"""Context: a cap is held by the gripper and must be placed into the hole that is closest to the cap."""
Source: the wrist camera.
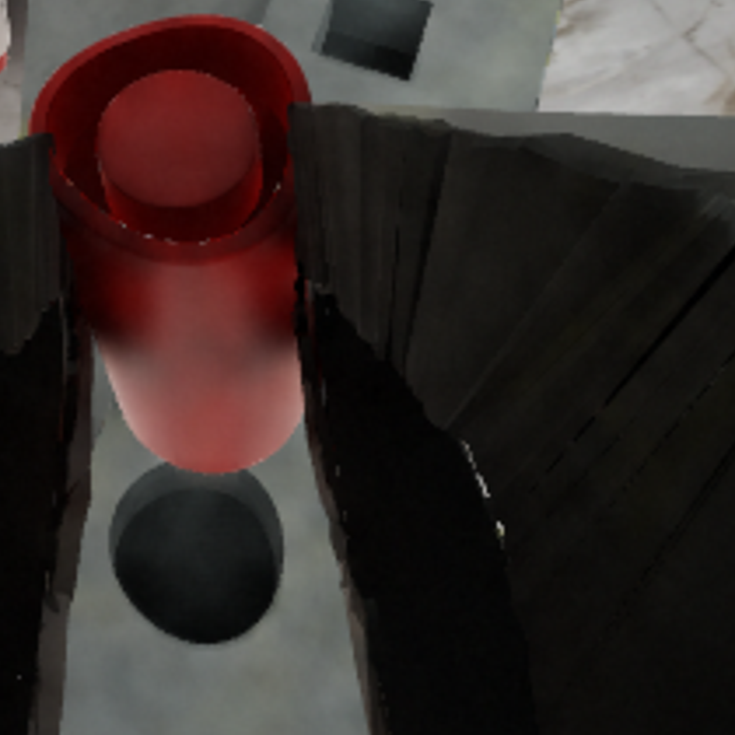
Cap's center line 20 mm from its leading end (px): (194, 262)

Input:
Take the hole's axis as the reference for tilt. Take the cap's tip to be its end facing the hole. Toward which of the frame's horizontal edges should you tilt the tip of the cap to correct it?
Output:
Toward the top edge
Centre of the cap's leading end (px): (211, 375)

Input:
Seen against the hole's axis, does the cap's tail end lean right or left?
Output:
Left

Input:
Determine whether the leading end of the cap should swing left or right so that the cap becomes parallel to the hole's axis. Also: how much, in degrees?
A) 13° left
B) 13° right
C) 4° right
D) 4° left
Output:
D
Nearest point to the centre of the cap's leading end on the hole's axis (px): (209, 370)

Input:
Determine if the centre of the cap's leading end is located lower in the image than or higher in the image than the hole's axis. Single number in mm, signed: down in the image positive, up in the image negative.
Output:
+0.4

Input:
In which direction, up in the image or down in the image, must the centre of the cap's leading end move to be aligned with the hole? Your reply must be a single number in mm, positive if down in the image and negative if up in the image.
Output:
-0.4
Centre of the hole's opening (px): (197, 544)
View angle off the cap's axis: 22°
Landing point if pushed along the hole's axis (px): (199, 548)

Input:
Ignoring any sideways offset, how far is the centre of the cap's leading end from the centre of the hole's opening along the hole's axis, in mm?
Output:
Can't tell exactly from nearly end-on: roughly 58 to 76 mm. A side view would help.
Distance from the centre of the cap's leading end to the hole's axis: 0.4 mm
